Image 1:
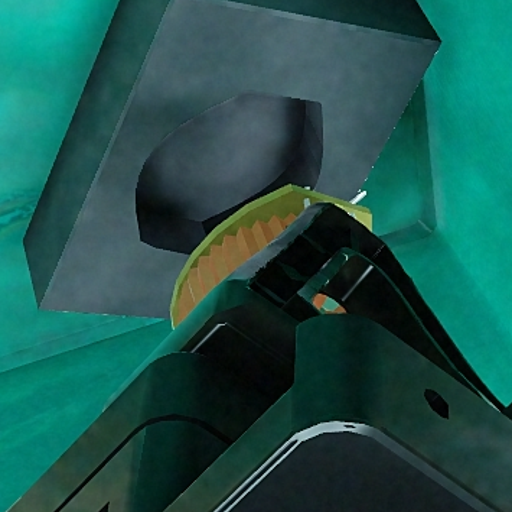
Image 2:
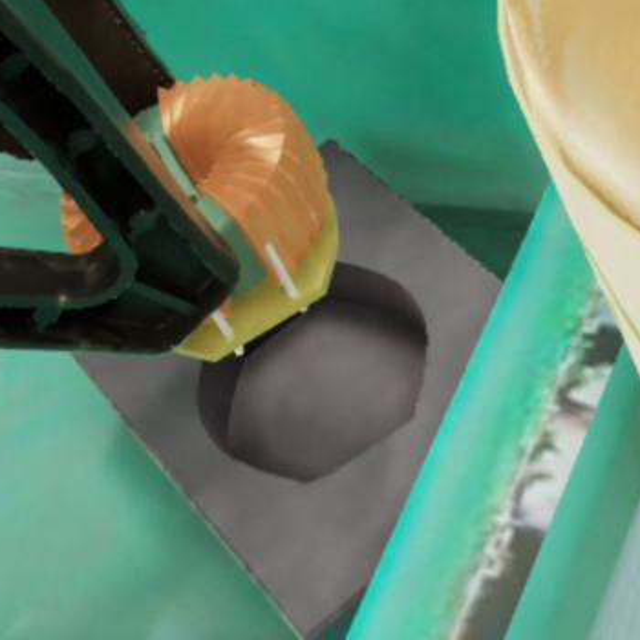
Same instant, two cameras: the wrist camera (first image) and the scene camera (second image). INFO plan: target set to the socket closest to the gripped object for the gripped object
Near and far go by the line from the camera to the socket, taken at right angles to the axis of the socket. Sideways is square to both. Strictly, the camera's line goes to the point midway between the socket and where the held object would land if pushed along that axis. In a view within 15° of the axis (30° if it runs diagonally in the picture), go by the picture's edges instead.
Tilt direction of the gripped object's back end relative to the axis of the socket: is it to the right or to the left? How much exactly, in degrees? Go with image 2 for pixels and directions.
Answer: 0°
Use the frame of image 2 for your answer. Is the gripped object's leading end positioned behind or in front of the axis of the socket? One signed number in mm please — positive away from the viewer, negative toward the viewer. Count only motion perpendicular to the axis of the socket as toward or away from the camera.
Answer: 1.9
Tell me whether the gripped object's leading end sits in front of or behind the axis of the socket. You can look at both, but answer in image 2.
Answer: behind
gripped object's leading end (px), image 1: (270, 269)
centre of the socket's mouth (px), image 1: (230, 179)
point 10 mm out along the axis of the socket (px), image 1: (247, 221)
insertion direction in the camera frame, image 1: [-0.30, -0.63, 0.72]
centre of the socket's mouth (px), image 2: (310, 364)
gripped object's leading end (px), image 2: (223, 246)
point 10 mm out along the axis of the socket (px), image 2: (279, 316)
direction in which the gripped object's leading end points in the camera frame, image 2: [0.38, 0.64, 0.66]
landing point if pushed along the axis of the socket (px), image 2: (295, 360)
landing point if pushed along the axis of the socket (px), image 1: (229, 169)
